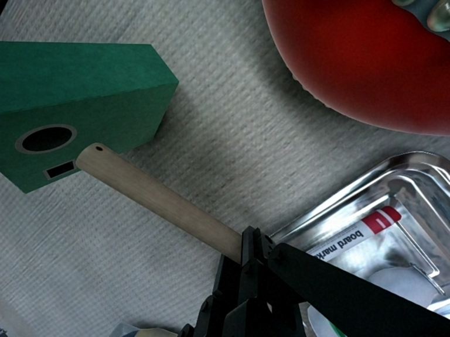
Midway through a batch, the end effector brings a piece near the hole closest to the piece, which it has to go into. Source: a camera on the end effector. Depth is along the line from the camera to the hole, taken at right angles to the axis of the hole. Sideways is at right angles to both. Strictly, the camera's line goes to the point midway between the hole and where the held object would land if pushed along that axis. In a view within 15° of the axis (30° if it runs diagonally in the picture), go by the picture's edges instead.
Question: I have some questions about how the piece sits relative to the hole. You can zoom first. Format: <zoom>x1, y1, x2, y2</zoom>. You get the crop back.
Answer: <zoom>40, 80, 250, 290</zoom>
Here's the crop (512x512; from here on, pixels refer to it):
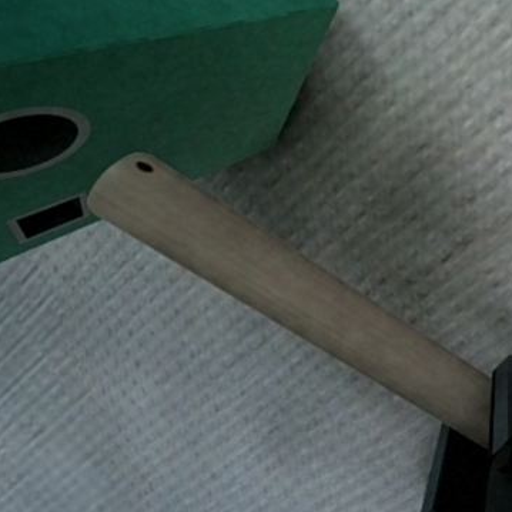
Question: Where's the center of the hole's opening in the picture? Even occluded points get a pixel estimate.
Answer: [23, 144]
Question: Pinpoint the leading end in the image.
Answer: [115, 178]
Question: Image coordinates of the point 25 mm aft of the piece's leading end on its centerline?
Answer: [217, 242]
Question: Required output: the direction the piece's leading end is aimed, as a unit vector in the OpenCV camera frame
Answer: [-0.77, -0.59, -0.24]
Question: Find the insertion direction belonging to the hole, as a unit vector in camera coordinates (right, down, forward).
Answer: [-0.61, -0.79, -0.04]
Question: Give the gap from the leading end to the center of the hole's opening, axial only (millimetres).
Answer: 20.6 mm
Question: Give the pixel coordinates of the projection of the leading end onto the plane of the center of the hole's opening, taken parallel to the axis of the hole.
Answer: [55, 104]
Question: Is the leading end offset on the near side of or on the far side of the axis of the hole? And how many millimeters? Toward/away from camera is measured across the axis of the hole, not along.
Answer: near side, 10.4 mm
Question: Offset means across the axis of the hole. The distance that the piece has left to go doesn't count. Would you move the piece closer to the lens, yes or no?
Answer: No
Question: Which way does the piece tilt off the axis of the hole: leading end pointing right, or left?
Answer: left
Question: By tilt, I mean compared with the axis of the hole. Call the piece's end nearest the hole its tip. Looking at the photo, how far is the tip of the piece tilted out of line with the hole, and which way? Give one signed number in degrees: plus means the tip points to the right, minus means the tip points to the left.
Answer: -18.8°
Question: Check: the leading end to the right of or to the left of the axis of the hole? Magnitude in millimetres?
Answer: right, 9.6 mm
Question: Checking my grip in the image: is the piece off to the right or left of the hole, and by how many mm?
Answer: Right, 9.6 mm
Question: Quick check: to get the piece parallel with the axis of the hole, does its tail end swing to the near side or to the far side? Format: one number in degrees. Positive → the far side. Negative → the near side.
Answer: -2.0
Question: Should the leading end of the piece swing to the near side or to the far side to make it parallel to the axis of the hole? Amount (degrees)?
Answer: far side, 2.0°
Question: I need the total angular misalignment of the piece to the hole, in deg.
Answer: 18.9°
